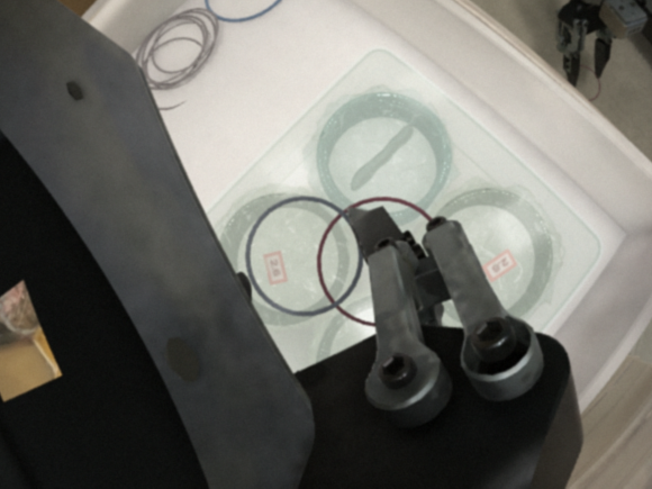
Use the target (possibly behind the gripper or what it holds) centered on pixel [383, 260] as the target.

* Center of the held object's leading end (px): (302, 256)
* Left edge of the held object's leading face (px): (246, 255)
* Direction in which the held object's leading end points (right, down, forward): [0.19, 0.24, 0.95]
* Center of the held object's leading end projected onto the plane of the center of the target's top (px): (304, 256)
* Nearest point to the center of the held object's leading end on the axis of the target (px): (383, 260)
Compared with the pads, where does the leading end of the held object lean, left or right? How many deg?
Can't tell exactly from this view: probably between 16° left and 36° right. I'd look again from closer, or from another side.
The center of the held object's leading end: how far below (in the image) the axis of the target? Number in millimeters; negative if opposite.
-2.1
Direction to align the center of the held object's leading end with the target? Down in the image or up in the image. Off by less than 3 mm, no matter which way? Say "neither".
neither
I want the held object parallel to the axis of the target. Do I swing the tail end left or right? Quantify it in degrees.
Can't tell exactly from this view: probably between 27° left and 24° right. I'd look again from closer, or from another side.
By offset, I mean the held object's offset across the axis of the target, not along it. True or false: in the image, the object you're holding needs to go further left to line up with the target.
False
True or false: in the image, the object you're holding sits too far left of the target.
True
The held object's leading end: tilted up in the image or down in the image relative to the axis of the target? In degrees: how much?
Unclear from this view: somewhere between 34° up and 18° down. I'd look again from closer, or from another side.
